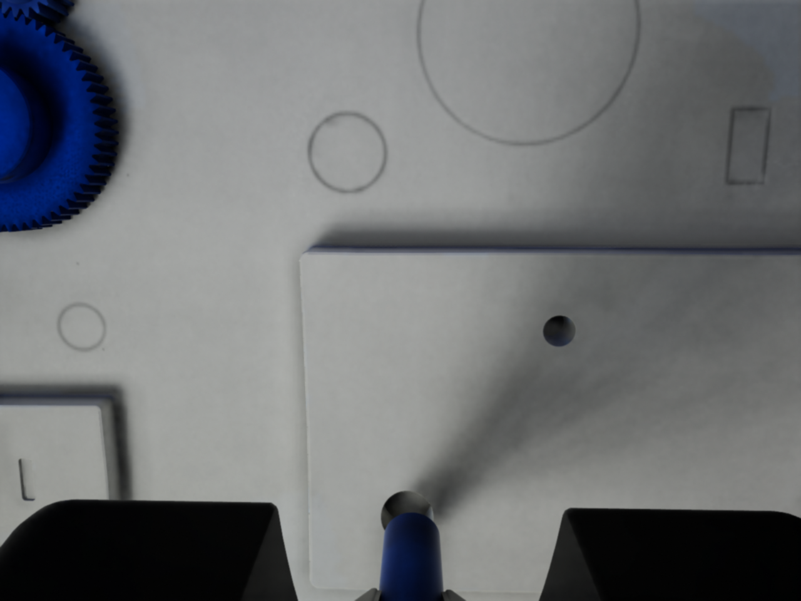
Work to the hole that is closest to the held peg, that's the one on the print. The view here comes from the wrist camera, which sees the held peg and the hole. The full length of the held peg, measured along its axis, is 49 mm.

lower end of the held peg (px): (411,536)
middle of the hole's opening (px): (406,517)
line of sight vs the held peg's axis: 30°
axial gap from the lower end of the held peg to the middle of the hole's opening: 1.02 cm
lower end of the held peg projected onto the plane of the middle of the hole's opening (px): (412,518)
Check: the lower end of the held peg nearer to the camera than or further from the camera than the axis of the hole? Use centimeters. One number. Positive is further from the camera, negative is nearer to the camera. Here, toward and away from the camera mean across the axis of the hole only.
0.02
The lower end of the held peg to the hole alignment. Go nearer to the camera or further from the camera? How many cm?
0.02 cm nearer
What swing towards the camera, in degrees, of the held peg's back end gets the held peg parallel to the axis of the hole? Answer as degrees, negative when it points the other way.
0
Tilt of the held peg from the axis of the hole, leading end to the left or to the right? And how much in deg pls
0°
